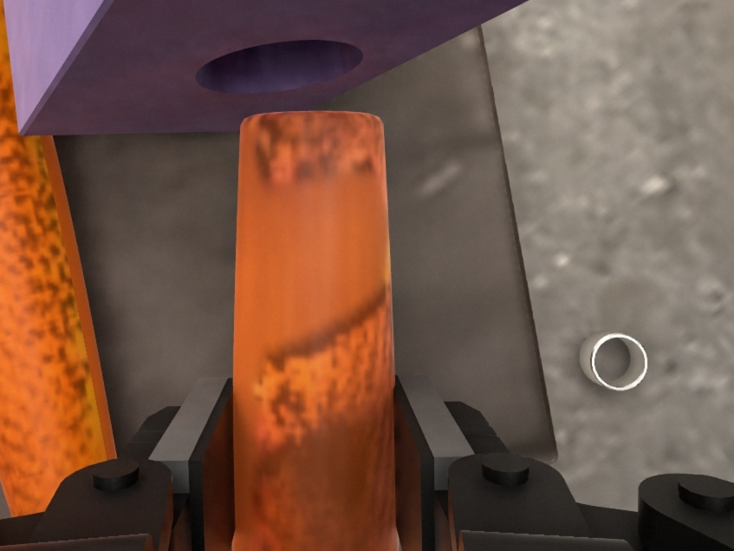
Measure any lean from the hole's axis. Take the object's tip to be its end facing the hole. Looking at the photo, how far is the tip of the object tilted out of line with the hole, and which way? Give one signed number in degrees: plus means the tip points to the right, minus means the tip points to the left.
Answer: 8°
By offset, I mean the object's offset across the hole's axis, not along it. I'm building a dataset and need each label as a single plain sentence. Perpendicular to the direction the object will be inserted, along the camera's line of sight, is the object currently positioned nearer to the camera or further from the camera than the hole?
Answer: It is positioned nearer to the camera.
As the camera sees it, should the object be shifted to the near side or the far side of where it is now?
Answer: the far side
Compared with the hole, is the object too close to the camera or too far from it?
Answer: Too close
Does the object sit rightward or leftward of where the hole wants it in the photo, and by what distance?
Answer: Rightward, 4 mm
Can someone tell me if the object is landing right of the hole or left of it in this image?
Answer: It's landing right of it.
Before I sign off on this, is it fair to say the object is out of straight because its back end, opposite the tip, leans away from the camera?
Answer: Yes
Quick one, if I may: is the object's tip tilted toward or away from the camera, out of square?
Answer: Toward
